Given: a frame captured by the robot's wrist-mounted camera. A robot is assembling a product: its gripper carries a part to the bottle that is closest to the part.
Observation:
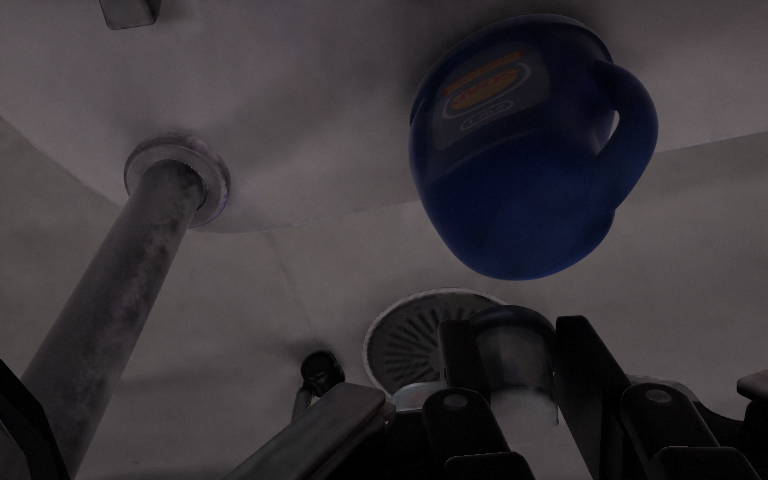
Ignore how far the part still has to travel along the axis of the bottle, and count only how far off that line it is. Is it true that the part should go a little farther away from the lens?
No
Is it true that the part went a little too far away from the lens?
Yes
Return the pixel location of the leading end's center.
[504, 344]
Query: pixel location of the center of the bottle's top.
[529, 241]
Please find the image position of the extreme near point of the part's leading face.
[497, 304]
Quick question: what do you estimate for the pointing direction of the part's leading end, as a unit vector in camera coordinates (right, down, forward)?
[0.05, -0.55, 0.83]
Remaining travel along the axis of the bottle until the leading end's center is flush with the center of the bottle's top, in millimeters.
23 mm
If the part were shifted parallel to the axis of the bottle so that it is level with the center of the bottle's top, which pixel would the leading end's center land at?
[498, 286]
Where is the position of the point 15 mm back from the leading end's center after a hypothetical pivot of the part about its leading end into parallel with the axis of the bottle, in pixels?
[509, 390]
